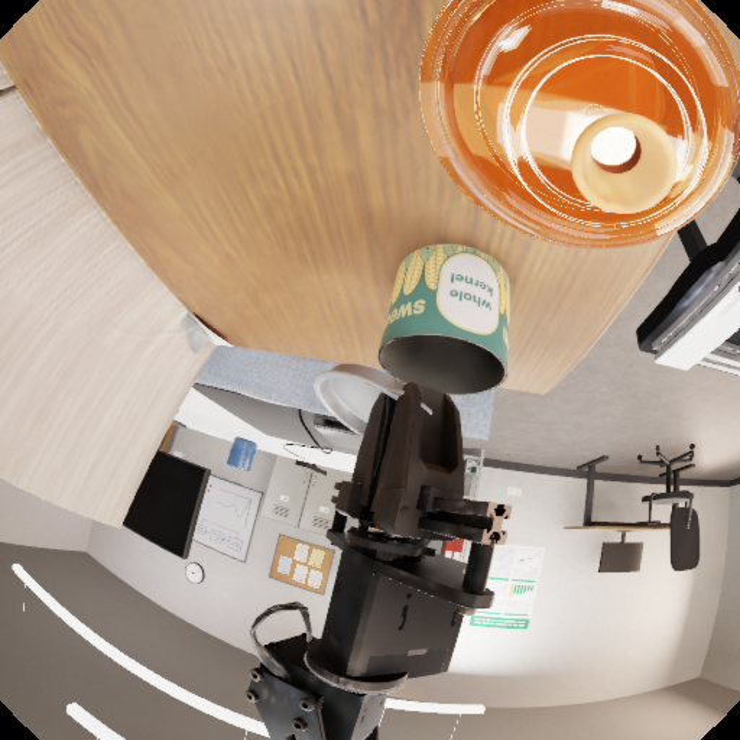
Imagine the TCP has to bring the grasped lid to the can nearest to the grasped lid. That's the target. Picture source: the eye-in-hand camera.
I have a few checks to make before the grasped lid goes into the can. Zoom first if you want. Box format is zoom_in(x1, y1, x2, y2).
zoom_in(170, 220, 520, 570)
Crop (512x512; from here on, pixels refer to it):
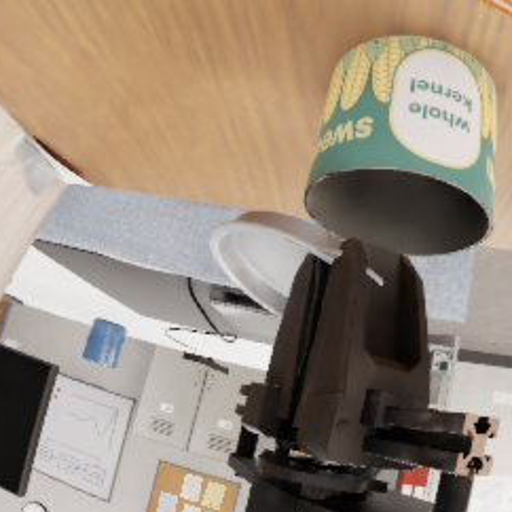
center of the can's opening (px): [397, 217]
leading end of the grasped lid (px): [311, 271]
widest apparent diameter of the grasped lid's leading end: 185 px
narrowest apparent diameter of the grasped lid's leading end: 74 px
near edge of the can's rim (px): [412, 171]
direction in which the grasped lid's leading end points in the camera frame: [0.47, -0.76, 0.46]
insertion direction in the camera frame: [0.22, -0.89, 0.39]
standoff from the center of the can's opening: 24 mm
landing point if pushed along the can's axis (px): [326, 204]

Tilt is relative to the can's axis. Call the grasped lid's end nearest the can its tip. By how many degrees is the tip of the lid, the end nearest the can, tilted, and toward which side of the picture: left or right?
15.1° to the right

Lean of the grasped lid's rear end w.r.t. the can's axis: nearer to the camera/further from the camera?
nearer

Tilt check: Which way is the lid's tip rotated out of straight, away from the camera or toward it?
The tip is rotated 7.6° away from the camera.

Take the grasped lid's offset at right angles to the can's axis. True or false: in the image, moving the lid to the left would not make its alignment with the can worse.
False

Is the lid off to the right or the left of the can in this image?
The left
